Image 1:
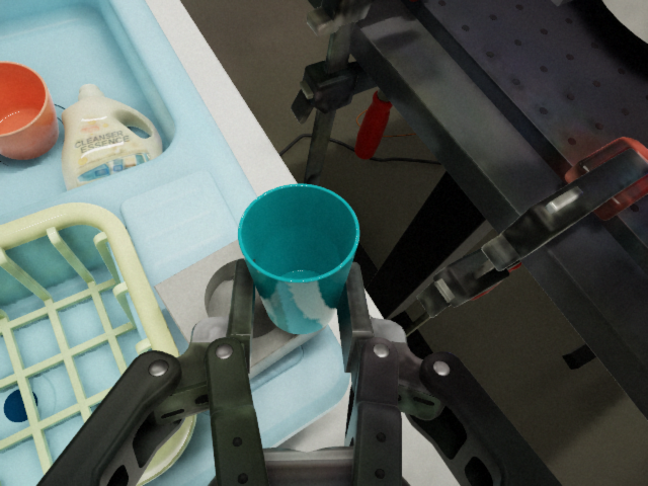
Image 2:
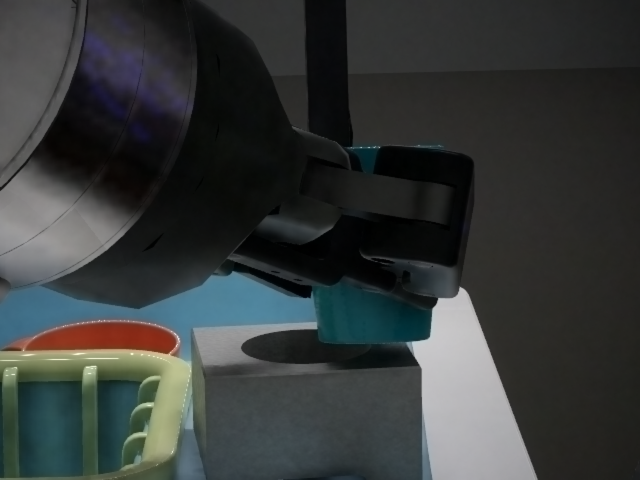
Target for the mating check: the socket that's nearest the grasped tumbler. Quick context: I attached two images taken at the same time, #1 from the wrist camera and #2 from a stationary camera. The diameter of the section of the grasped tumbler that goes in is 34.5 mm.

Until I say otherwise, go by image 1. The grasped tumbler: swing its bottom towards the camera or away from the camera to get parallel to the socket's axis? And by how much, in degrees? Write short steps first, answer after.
If it were straight, the grasped tumbler would be seen about 18° from end-on
It's seen about 27° from end-on
Its tail end leans 27 - 18 = 9° away from the camera, so its bottom points towards the camera
Final answer: Away, 9°

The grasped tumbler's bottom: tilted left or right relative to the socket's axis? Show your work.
Bottom at [301, 301]
50 mm back along its center line: [299, 234]
If it were straight, that would be at [314, 257]
The difference has a component of 17.6 px left
At about 2.97 px/mm, that's 17.6 / 2.97 = 5.9 mm
Its tail end leans asin(5.9 / 50) = 7° that way, so its bottom points right
Final answer: Right
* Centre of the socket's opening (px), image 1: [247, 297]
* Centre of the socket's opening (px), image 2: [306, 346]
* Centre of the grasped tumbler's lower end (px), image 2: [374, 340]
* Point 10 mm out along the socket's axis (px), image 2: [305, 311]
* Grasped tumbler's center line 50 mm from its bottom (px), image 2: [369, 159]
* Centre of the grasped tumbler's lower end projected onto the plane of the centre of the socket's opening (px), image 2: [374, 358]
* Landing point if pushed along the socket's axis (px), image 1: [300, 305]
